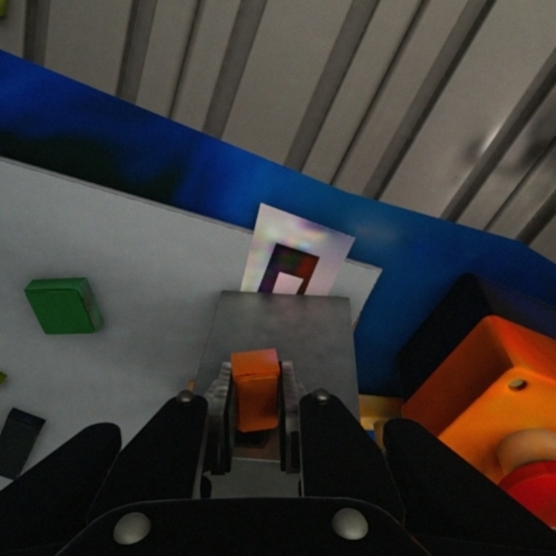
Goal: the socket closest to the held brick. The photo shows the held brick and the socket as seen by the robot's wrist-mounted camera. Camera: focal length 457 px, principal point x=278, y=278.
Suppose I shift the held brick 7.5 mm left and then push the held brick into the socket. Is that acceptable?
Not yet. Tilt the held brick's tail end 4° away from the camera, pivoting on its leading end. Roll it 14° clockwise, as seen from its tail end. Then make that move, and push it straight in.
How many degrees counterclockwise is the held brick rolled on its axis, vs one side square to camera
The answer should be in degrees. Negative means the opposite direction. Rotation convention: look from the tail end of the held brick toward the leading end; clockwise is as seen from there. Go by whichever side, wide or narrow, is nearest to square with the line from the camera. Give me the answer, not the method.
6
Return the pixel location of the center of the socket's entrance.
x=237, y=424
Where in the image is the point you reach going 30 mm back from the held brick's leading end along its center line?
x=255, y=367
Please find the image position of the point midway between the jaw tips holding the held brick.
x=257, y=389
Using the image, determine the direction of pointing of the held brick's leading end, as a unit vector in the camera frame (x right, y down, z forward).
[-0.01, 0.78, 0.62]
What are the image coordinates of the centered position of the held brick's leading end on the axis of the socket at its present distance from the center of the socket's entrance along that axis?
x=237, y=419
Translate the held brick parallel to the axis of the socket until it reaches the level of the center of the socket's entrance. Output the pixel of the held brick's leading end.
x=257, y=423
